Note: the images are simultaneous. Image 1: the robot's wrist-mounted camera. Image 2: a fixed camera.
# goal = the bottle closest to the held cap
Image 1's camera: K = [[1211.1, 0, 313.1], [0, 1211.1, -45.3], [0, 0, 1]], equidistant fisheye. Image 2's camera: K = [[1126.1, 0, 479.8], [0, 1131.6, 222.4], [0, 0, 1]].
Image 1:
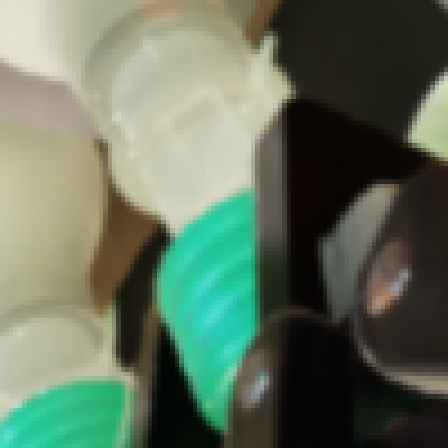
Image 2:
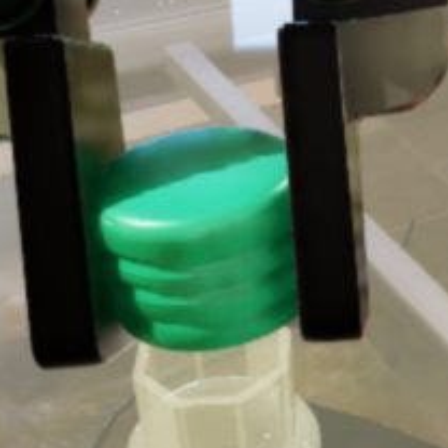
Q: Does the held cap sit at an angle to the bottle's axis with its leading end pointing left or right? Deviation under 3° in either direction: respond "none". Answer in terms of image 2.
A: Right
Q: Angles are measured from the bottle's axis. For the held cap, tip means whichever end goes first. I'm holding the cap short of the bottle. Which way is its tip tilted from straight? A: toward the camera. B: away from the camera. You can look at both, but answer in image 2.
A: A
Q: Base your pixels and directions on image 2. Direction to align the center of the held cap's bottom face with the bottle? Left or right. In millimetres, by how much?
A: 1.7 mm left
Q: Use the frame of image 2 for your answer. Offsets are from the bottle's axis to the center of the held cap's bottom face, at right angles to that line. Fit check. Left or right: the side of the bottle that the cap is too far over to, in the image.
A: Right
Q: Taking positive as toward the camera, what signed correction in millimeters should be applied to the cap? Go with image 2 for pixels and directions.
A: +3.3 mm
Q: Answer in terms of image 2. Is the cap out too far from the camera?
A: Yes
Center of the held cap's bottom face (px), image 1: (263, 254)
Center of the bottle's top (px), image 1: (259, 223)
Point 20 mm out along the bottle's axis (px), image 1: (339, 346)
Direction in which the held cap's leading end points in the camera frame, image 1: [-0.37, -0.58, 0.73]
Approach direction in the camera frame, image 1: [-0.45, -0.51, 0.73]
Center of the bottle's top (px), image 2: (213, 353)
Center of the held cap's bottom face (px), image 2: (221, 292)
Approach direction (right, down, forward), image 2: [-0.04, 0.83, 0.56]
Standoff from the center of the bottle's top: 6.8 mm
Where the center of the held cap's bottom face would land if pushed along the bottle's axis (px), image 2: (225, 334)
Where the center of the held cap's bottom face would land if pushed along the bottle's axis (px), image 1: (238, 214)
